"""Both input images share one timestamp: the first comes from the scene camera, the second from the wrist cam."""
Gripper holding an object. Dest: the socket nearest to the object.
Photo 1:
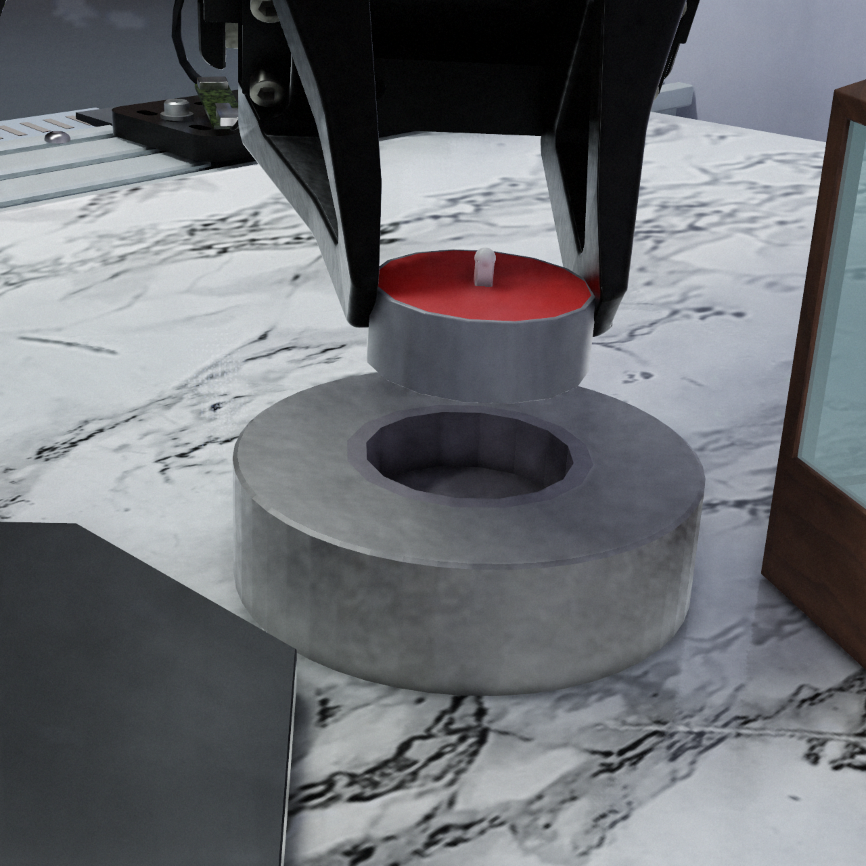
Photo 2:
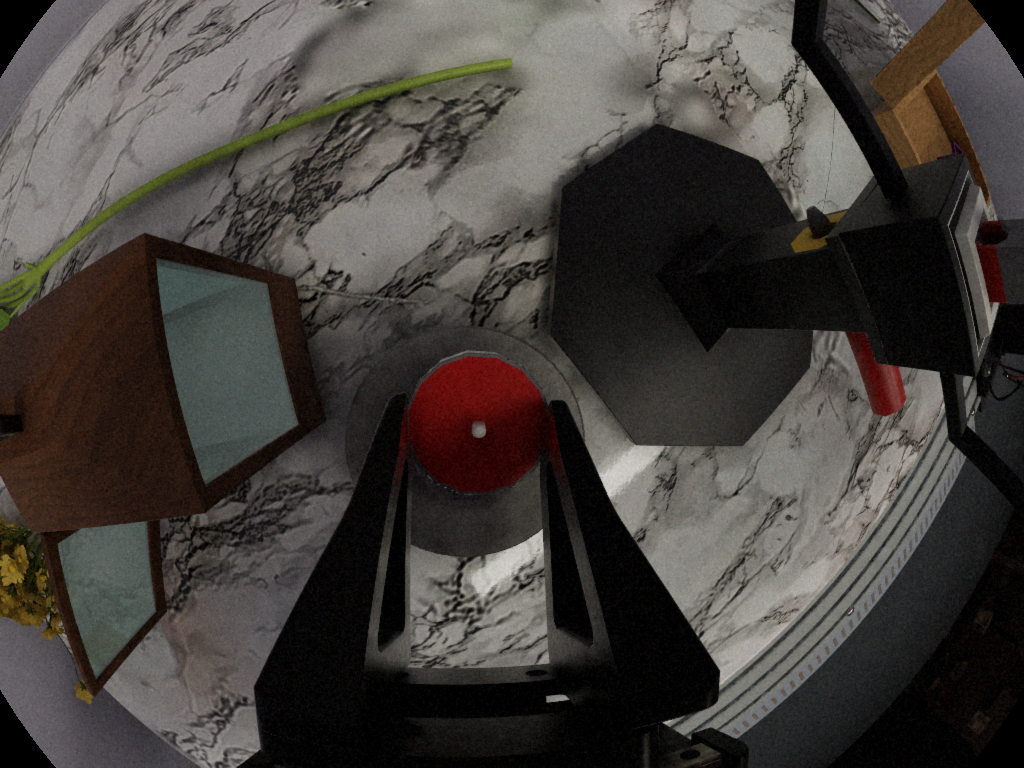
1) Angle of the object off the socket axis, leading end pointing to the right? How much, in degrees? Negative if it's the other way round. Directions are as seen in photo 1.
-1
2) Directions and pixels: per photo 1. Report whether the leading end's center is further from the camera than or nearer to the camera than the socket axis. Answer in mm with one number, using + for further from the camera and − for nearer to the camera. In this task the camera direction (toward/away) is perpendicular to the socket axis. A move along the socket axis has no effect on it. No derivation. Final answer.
-18.3
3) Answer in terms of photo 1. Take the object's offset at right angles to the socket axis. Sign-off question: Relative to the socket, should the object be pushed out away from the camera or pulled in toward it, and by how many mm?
Out away from the camera, 18.3 mm
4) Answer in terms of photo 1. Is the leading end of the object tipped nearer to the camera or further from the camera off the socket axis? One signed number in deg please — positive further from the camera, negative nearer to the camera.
0
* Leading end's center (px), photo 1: [476, 360]
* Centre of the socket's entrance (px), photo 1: [469, 452]
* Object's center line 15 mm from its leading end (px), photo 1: [483, 277]
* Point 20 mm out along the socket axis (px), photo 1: [475, 354]
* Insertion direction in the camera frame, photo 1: [-0.04, 0.91, 0.40]
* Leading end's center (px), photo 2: [476, 416]
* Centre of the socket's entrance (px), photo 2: [465, 450]
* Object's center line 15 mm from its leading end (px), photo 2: [478, 427]
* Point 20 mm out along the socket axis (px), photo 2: [467, 468]
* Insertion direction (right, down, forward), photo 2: [-0.14, -0.13, 0.98]
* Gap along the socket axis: 25.9 mm
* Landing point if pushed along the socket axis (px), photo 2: [472, 401]
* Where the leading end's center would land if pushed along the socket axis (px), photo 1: [468, 494]
